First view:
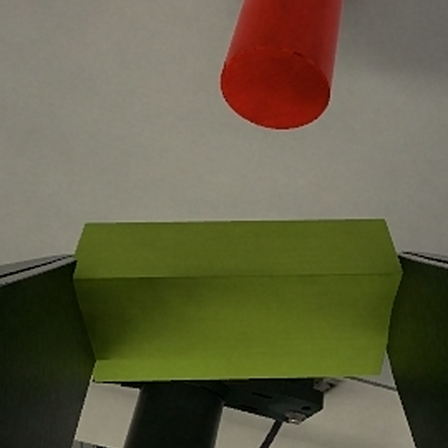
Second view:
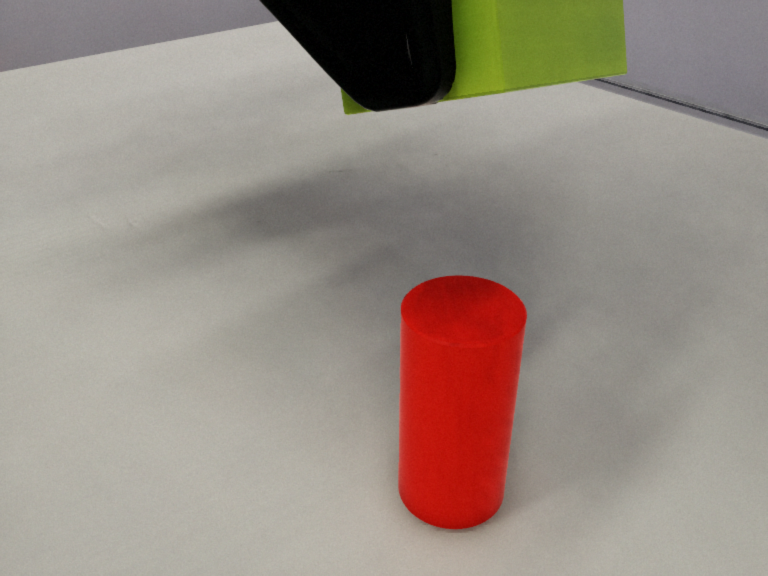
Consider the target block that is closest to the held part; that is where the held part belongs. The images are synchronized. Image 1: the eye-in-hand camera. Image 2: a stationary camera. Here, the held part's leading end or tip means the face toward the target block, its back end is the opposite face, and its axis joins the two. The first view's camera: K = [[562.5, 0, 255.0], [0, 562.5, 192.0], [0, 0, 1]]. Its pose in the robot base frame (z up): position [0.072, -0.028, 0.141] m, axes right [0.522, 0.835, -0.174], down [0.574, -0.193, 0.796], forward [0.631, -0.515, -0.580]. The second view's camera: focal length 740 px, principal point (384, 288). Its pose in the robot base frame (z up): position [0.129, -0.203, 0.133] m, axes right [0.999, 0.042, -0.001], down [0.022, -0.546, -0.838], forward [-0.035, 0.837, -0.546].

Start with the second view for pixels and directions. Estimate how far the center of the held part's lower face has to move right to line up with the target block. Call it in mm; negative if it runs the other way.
-3.5
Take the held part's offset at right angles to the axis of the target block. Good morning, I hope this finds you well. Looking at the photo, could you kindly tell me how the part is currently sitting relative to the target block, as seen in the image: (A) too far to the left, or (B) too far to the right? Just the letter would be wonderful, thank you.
B
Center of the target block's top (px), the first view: (274, 92)
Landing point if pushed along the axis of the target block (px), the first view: (274, 104)
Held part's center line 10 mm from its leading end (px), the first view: (237, 317)
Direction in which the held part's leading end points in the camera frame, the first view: [-0.03, -0.60, 0.80]
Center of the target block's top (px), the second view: (463, 307)
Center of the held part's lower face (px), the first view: (237, 274)
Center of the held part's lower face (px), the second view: (500, 92)
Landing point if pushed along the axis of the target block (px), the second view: (481, 313)
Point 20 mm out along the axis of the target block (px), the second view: (469, 216)
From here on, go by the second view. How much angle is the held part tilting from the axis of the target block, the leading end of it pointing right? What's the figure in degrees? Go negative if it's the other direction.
+11
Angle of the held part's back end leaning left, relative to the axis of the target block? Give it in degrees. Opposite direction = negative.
+11
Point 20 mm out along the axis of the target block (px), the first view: (258, 161)
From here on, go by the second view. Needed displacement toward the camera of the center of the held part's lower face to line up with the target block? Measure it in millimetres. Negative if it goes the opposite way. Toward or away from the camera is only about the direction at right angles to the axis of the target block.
-1.6
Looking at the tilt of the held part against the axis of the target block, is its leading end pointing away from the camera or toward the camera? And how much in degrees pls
18° toward
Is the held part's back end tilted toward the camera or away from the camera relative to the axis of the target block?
Away
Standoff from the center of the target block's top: 43.3 mm
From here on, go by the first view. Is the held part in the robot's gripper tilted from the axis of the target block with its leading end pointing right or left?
Left
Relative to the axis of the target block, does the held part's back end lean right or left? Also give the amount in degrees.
9° right
